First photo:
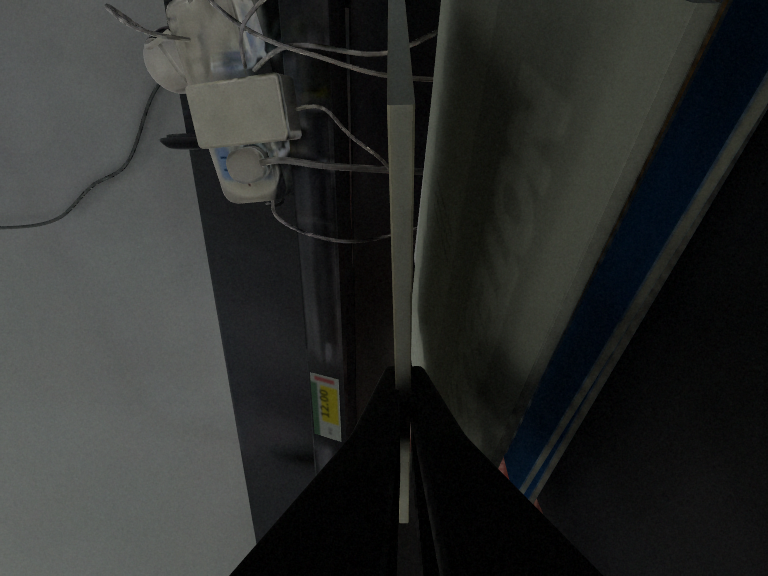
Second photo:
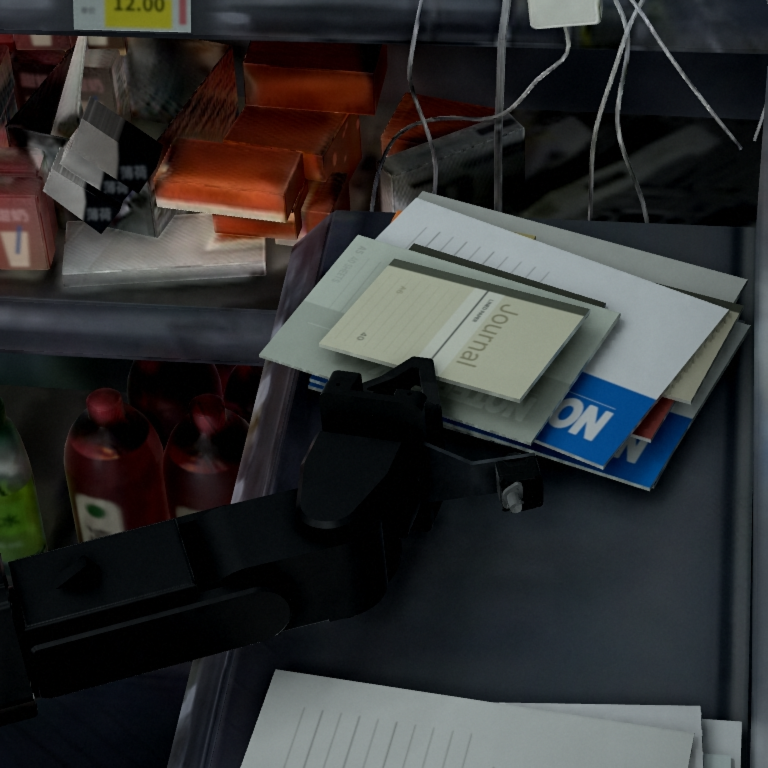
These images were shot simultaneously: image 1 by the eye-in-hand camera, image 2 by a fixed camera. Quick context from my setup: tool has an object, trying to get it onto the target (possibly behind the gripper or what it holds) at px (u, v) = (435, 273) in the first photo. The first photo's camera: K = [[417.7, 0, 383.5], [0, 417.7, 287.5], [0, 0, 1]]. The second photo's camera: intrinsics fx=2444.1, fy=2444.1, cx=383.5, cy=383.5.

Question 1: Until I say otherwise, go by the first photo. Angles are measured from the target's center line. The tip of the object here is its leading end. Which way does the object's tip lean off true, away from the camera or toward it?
Toward
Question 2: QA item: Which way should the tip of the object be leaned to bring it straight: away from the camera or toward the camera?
The tip should be leaned 4.2° away from the camera.
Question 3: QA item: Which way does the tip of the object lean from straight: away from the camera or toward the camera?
The tip leans 4.2° toward the camera.
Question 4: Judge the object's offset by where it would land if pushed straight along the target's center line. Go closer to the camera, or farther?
Farther.
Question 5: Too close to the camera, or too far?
Too close.
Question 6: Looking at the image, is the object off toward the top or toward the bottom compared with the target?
It's off toward the bottom of the image.
